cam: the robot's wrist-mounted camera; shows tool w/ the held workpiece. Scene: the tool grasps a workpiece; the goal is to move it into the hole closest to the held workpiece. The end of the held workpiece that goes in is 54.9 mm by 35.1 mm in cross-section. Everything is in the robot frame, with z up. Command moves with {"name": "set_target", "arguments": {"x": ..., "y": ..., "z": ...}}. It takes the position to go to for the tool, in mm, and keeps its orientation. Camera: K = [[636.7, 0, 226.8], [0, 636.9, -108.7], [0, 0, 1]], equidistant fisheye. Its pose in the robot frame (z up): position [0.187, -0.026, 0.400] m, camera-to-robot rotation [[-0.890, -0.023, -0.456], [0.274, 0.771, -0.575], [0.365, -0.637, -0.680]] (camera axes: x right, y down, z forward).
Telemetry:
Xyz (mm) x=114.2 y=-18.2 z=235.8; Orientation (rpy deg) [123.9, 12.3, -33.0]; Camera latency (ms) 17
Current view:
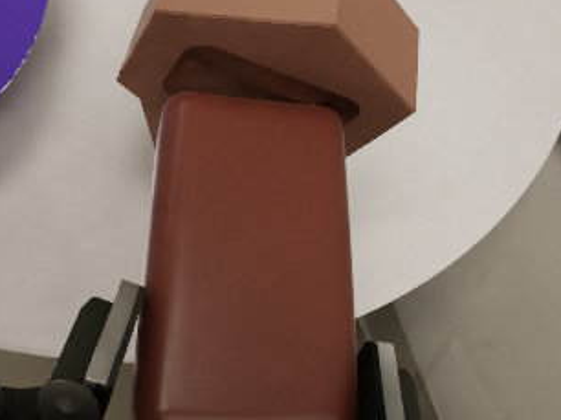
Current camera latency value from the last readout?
17 ms
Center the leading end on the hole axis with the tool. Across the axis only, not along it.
{"name": "set_target", "arguments": {"x": 112.0, "y": -16.9, "z": 235.0}}
